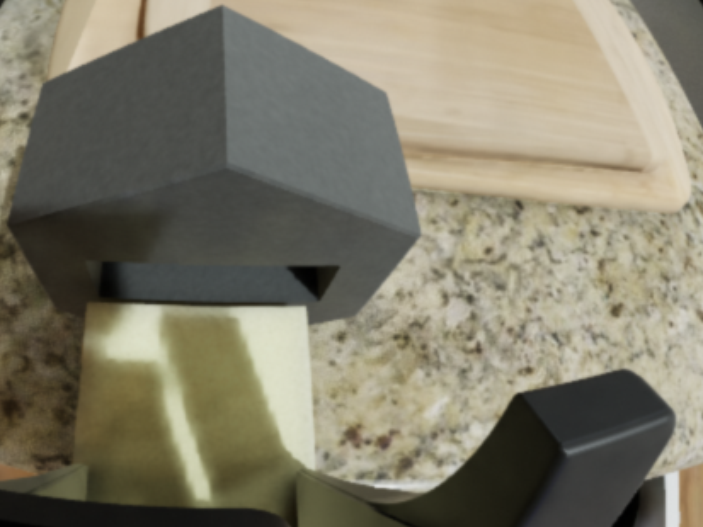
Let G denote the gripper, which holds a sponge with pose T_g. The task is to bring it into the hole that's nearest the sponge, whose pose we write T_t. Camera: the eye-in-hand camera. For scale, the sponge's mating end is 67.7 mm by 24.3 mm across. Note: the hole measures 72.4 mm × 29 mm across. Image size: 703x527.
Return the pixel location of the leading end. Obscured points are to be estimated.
(196, 316)
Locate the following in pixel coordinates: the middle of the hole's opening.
(211, 284)
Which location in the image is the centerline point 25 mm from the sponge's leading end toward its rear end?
(194, 392)
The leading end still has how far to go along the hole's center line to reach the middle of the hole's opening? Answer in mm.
5 mm
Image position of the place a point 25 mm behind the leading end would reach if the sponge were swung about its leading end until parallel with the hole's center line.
(194, 392)
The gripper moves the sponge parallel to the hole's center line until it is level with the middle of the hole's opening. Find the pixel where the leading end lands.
(196, 302)
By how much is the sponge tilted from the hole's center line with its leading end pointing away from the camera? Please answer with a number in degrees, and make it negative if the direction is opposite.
0
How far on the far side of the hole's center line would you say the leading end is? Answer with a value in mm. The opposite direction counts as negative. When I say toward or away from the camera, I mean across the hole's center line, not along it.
16
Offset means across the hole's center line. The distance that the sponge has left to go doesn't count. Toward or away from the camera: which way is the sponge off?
Away from the camera
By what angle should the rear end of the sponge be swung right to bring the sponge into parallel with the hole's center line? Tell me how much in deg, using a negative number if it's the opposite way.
0
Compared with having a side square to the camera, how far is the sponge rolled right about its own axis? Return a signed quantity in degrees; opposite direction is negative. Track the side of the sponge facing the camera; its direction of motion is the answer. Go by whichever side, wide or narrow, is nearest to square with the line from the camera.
1
